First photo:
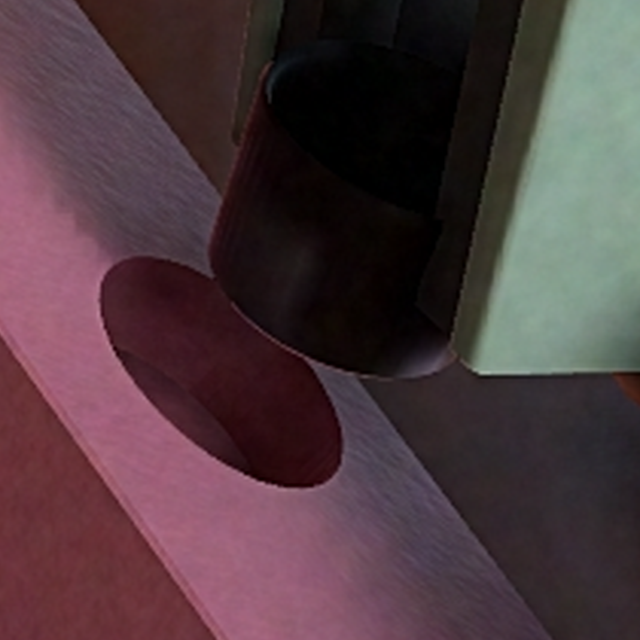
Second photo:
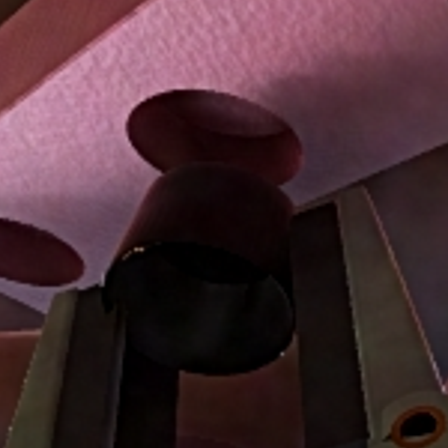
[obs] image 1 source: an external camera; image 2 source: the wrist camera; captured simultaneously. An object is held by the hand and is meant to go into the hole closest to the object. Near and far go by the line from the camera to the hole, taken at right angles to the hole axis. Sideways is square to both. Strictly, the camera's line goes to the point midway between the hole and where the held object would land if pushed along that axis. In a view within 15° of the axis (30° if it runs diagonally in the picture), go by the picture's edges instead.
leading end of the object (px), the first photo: (331, 300)
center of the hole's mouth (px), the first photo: (222, 371)
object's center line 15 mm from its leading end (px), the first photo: (392, 170)
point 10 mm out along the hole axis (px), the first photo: (288, 300)
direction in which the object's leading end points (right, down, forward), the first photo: [-0.32, 0.79, 0.53]
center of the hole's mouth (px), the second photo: (214, 144)
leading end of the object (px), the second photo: (222, 219)
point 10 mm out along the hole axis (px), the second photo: (201, 198)
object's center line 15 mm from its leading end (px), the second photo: (204, 290)
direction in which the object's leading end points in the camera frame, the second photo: [0.16, -0.75, 0.64]
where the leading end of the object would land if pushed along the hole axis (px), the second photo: (235, 161)
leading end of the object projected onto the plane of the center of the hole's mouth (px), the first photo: (260, 376)
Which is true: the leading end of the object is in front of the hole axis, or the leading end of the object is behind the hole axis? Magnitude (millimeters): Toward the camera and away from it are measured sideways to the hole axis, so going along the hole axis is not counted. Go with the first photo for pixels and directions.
behind, 4.4 mm
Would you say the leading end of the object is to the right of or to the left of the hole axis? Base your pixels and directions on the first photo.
right
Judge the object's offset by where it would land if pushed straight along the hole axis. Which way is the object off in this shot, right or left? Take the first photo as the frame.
It's off to the right.
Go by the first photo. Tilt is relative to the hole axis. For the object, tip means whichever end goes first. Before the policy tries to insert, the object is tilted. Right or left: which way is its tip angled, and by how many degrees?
Right, 16 degrees
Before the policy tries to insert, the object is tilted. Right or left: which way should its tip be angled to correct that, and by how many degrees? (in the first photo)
Left, 16 degrees
